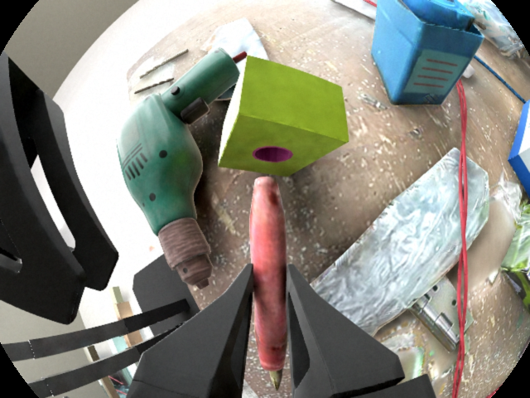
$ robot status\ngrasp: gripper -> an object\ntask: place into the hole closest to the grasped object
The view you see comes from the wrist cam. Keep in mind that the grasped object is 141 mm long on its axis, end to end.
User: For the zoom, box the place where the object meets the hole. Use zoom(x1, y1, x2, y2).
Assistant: zoom(160, 100, 360, 300)
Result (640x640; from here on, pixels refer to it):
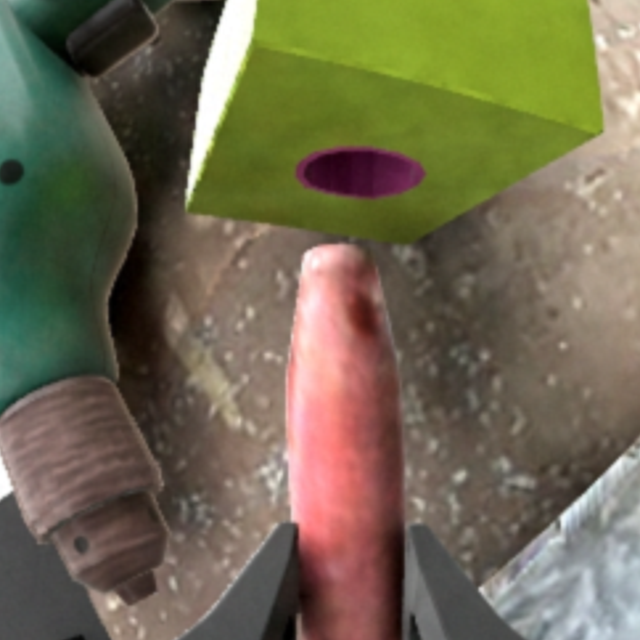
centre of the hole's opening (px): [358, 175]
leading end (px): [337, 254]
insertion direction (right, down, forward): [0.05, -0.98, 0.17]
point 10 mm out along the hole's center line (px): [356, 226]
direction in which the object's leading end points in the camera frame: [-0.03, -0.98, 0.18]
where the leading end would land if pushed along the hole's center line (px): [342, 174]
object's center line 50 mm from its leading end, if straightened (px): [321, 539]
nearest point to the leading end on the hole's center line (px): [355, 255]

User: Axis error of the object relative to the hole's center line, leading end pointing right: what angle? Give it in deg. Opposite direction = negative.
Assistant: -4.6

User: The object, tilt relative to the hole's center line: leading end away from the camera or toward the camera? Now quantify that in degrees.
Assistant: away, 0.6 deg
